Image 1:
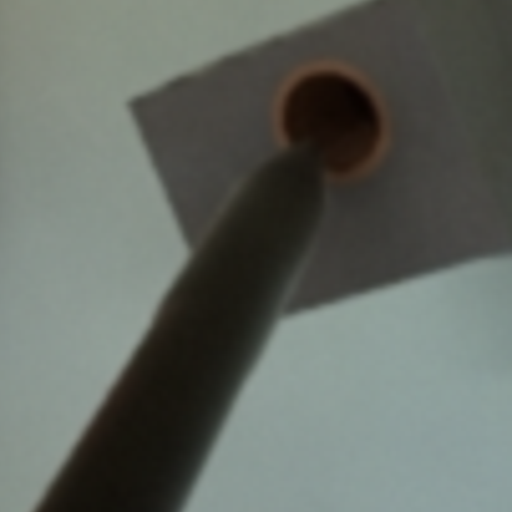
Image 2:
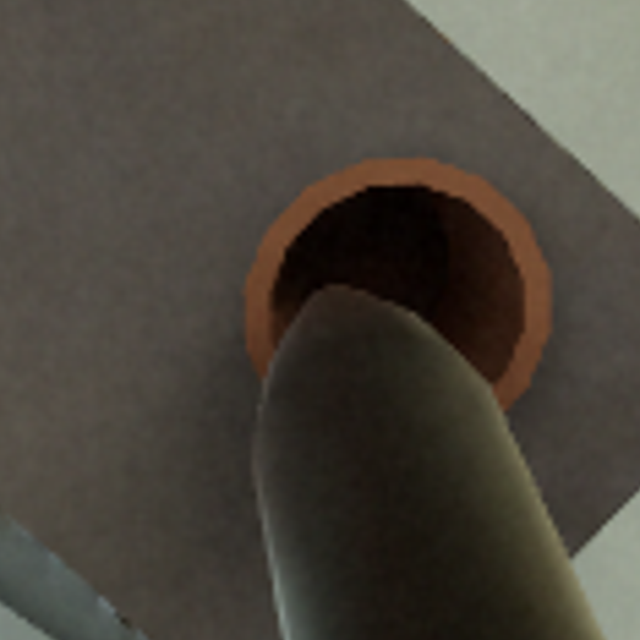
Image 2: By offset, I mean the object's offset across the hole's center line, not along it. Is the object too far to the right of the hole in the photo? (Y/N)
N

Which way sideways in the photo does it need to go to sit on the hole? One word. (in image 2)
right

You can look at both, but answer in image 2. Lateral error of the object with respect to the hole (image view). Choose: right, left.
Left

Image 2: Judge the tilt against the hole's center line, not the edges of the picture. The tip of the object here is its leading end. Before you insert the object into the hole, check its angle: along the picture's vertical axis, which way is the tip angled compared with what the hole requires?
Up

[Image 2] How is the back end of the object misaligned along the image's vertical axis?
Tilted down

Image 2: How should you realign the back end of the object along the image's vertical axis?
Tilt it up
